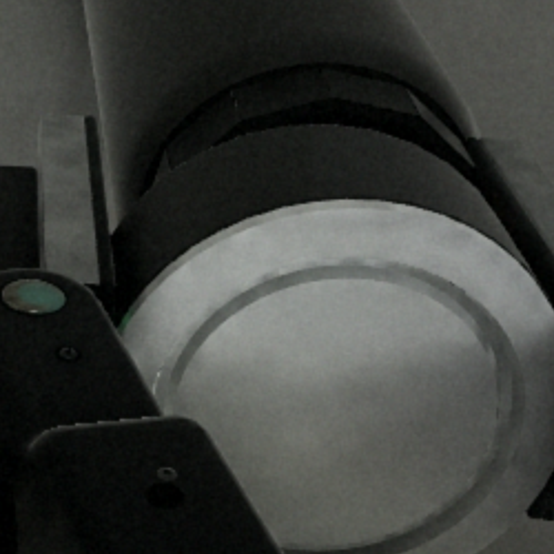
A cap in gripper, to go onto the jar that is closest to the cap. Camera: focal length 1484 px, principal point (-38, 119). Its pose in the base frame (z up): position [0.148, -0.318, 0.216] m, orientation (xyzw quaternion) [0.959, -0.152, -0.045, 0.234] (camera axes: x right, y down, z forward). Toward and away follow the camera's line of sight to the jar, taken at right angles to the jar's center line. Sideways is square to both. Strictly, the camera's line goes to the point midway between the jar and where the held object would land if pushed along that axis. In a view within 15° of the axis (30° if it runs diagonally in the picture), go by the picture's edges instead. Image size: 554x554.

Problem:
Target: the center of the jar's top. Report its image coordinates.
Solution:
(318, 249)
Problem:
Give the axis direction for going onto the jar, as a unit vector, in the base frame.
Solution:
[0.00, 0.00, -1.00]
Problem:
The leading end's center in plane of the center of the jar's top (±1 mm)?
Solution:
No
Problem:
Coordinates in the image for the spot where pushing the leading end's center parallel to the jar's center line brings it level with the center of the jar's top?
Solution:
(276, 245)
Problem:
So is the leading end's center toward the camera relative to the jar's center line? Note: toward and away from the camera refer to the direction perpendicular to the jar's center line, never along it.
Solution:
Yes
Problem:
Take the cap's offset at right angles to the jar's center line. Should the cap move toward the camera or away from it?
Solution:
away
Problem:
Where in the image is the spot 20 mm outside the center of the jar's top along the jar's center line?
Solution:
(361, 366)
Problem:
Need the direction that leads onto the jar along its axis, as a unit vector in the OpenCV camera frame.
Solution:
[0.01, -0.46, 0.89]
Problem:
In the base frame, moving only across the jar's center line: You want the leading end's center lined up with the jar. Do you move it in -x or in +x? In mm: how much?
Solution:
+x, 4.1 mm
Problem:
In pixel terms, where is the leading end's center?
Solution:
(299, 316)
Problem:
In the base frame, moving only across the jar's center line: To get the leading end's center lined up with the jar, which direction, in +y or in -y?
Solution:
-y
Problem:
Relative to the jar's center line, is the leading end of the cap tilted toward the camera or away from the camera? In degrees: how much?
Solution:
Away, 3°
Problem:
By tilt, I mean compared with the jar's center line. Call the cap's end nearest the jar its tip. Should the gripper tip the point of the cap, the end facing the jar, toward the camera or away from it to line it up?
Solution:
Toward the camera
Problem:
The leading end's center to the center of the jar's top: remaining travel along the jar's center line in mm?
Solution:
12.8 mm
